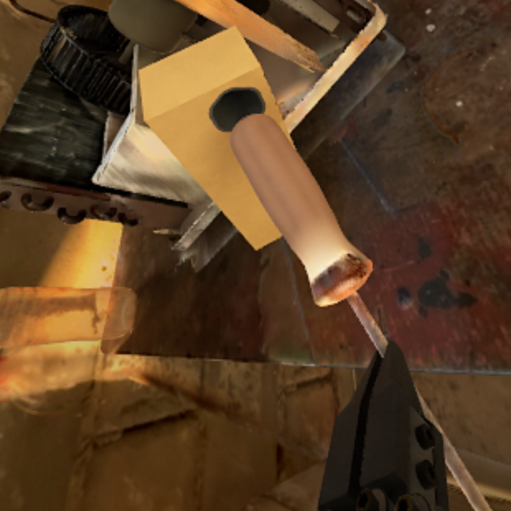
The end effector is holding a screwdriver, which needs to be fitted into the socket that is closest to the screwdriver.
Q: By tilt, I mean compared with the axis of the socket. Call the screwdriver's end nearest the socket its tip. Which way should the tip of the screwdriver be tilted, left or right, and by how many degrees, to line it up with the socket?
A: Right, 6 degrees
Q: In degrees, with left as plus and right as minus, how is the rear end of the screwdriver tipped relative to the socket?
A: -6°
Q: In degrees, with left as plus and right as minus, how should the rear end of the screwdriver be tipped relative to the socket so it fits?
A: +6°
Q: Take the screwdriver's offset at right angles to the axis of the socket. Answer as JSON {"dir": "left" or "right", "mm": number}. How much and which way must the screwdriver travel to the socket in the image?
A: {"dir": "left", "mm": 2}
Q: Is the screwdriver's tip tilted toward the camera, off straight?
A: Yes.
